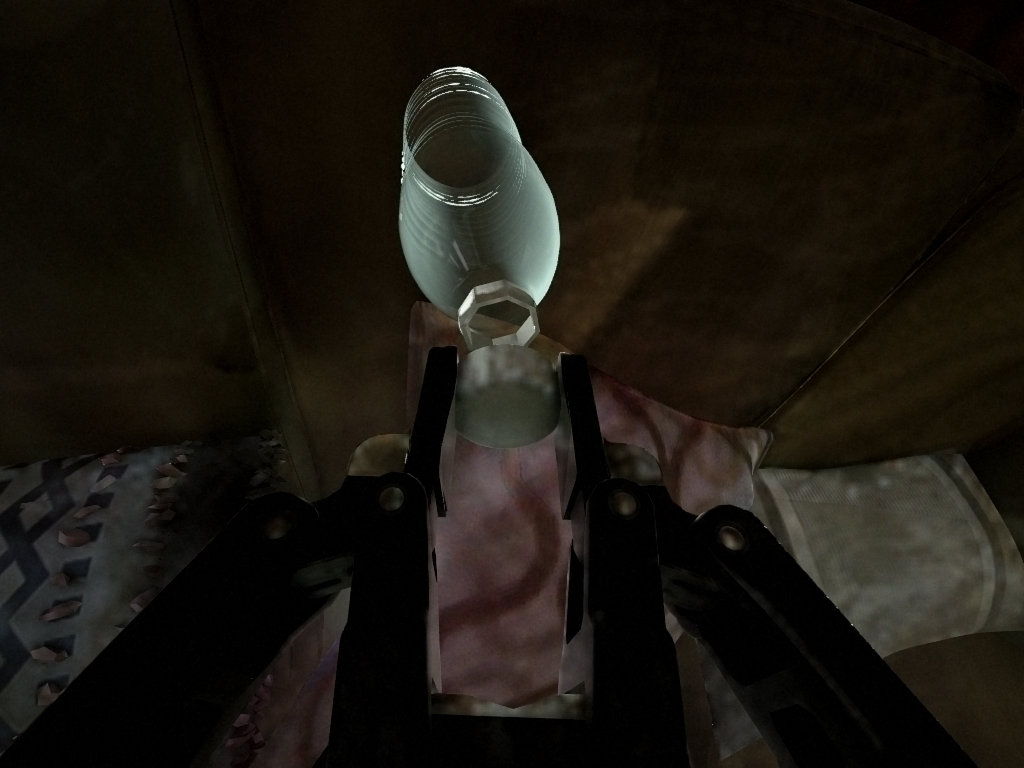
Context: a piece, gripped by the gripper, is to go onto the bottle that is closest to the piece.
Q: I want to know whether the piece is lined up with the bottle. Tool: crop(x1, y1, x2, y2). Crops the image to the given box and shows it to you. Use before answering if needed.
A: crop(390, 230, 610, 450)
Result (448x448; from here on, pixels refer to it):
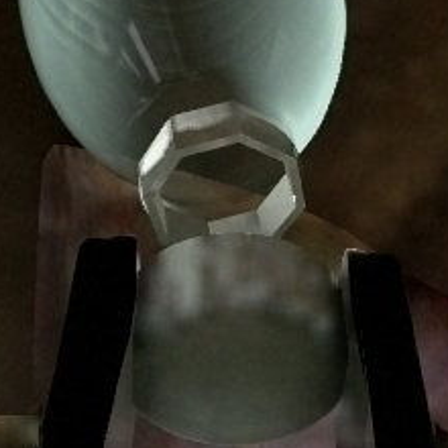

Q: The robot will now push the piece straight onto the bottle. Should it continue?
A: No. Tilt the piece's tail end 7° right, pivoting on its leading end. Move the piece 1.8 mm right and 1.8 mm towards the camera. Then guide it straight on.
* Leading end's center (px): (234, 313)
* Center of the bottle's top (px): (226, 203)
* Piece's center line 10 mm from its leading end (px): (234, 371)
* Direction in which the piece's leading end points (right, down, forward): [-0.01, -0.73, 0.69]
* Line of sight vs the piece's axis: 47°
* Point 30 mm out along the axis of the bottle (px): (256, 355)
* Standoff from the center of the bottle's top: 20.6 mm
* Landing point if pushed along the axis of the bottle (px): (215, 214)
